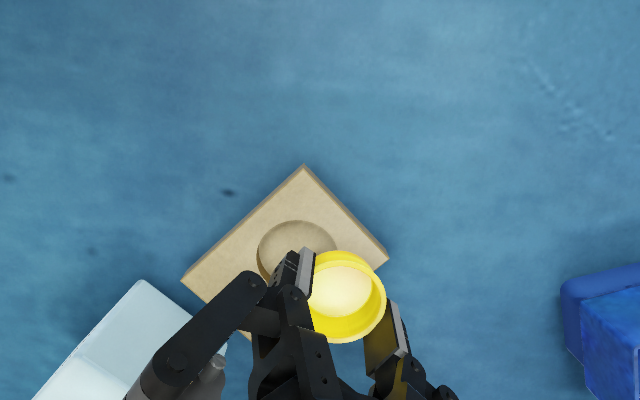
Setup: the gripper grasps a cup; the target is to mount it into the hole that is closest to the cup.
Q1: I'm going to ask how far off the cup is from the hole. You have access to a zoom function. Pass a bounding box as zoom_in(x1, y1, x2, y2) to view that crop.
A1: zoom_in(250, 140, 490, 380)
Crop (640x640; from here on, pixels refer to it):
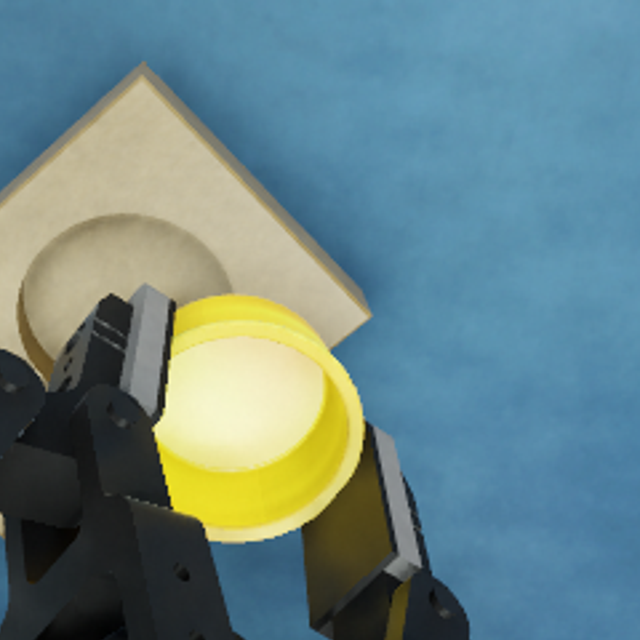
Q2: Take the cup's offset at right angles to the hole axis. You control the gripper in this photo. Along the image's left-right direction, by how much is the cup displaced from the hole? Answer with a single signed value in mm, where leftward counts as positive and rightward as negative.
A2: -22 mm
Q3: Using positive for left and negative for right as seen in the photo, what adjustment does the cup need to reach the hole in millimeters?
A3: +22 mm
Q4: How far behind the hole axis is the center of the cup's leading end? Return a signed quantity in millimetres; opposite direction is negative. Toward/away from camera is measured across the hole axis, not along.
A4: 10
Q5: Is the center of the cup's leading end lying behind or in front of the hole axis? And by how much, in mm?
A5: 10 mm behind
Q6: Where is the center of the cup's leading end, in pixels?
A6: (231, 385)
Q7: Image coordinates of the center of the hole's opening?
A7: (126, 316)
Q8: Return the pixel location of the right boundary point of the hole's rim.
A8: (236, 314)
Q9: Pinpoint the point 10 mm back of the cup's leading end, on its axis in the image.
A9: (235, 412)
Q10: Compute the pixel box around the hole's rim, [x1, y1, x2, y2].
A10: [16, 214, 235, 412]
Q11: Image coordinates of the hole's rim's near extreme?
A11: (123, 213)
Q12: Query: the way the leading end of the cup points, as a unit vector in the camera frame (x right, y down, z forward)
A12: [-0.02, -0.30, 0.95]
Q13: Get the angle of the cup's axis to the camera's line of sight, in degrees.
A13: 30
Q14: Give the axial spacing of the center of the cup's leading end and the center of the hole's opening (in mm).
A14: 13
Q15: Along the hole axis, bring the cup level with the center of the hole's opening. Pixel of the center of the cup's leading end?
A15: (228, 355)
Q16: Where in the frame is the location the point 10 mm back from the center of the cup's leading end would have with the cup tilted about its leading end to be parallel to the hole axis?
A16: (234, 411)
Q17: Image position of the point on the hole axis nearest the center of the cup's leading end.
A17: (124, 344)
